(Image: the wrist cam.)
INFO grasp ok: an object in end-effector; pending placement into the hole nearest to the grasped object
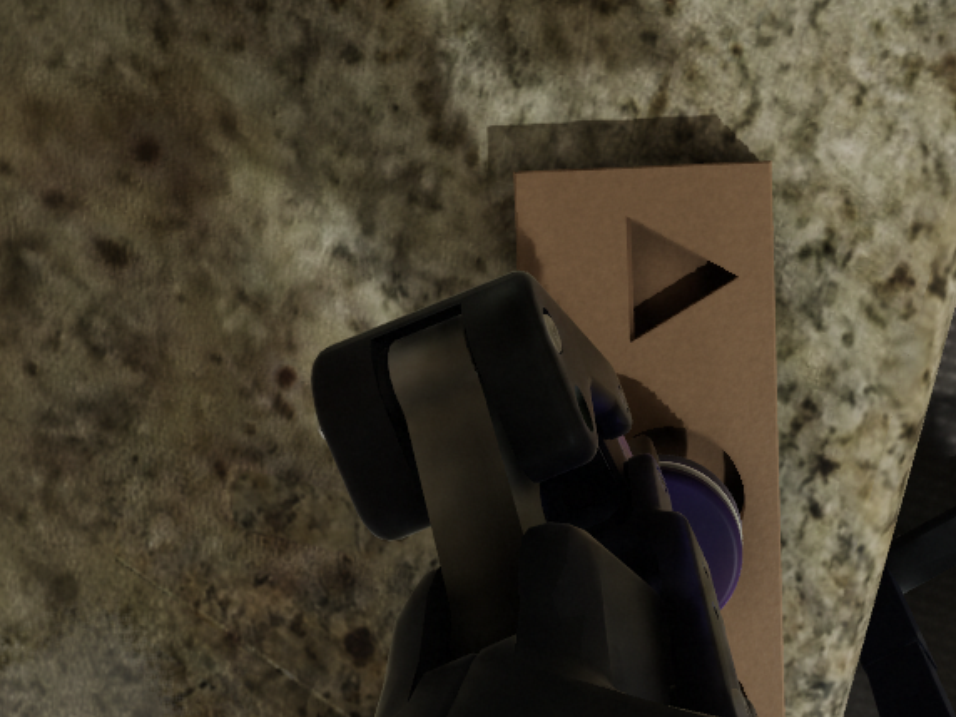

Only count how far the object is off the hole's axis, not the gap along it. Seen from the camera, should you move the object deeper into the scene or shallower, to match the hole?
Shallower
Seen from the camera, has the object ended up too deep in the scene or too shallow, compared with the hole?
Too deep
